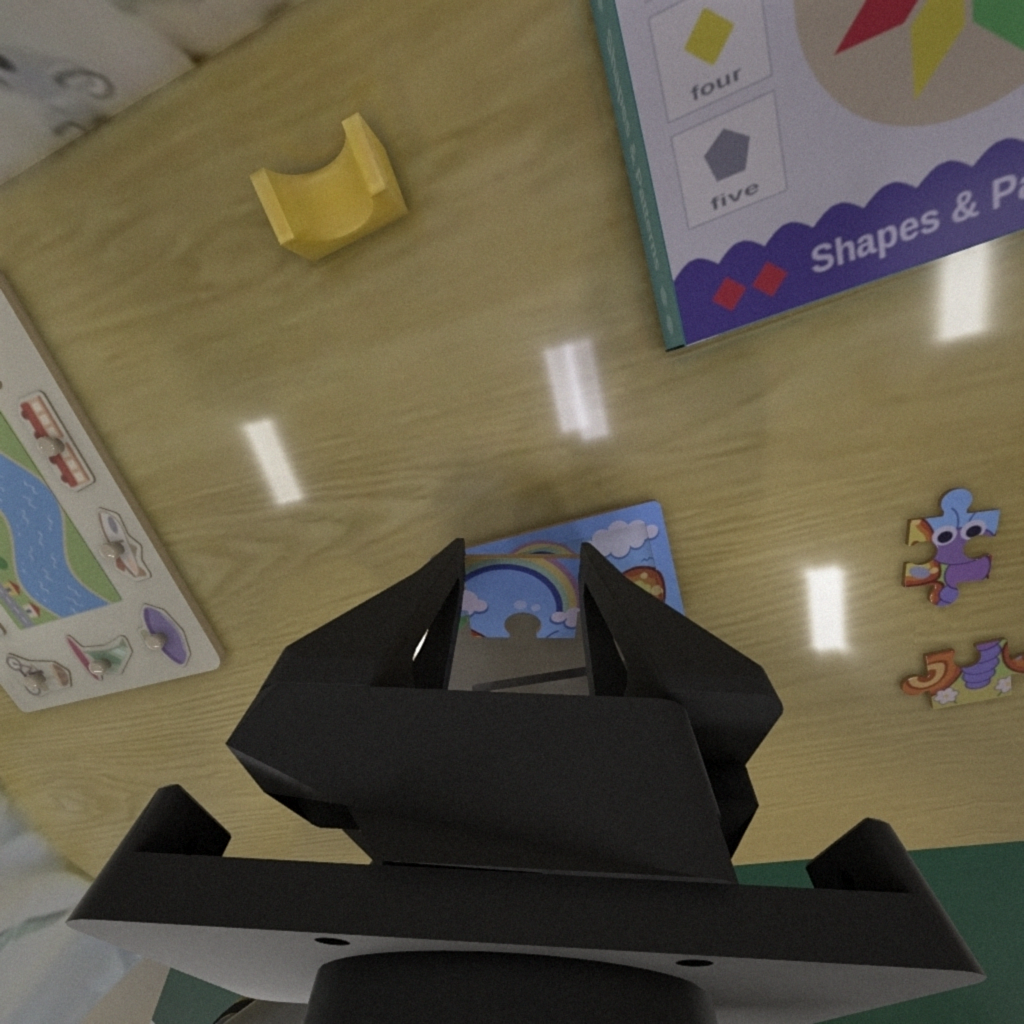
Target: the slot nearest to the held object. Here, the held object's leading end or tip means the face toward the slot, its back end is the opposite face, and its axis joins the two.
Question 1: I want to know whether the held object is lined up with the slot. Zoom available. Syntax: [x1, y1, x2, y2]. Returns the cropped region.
[400, 490, 710, 800]
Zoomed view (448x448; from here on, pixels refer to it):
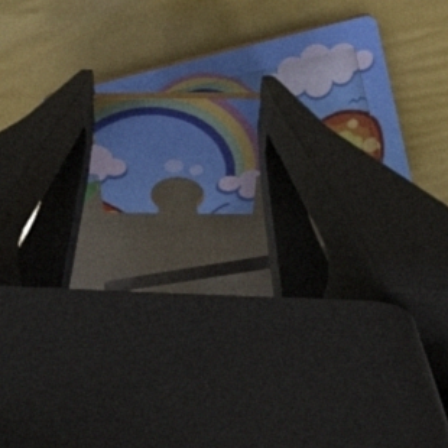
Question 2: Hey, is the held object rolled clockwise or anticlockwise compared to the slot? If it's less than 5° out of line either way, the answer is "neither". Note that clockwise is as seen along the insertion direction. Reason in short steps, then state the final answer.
Across its leading end, its midline runs from (104, 209) to (252, 211)
Matched to the slot, that would run from (104, 209) to (252, 211)
So it's rolled about 0°
So: neither
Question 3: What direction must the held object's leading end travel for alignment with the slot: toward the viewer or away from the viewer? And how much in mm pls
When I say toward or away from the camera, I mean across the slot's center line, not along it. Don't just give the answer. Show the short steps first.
Leading end at (177, 210), slot at (218, 269)
Gap along the axis ≈ 26.0 mm
Pushed straight in, it lands at (202, 263)
Its miss has a component of 13.0 px away from the viewer
Scale that way ≈ 2.83 px/mm
Offset = 13.0 / 2.83 = 4.6 mm
So: 4.6 mm toward
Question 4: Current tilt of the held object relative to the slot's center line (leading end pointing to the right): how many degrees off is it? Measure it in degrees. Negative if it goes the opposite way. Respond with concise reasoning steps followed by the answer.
Leading end at (177, 210)
30 mm back along its center line: (176, 132)
If it were straight, that would be at (144, 137)
The difference has a component of 31.3 px to the right
At about 3.88 px/mm, that's 31.3 / 3.88 = 8.1 mm
Its back end leans asin(8.1 / 30) = 16° that way, so its leading end points to the left
So: -16
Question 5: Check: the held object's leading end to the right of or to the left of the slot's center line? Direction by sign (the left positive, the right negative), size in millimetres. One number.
3.7
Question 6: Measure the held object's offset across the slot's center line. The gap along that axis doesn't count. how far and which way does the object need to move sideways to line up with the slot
3.7 mm right
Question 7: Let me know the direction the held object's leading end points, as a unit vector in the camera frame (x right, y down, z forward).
[0.03, 0.84, 0.55]
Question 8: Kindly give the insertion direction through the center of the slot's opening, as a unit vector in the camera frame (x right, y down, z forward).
[0.31, 0.79, 0.52]
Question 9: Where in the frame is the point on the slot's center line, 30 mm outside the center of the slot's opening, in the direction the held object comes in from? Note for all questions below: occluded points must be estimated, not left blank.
(190, 206)
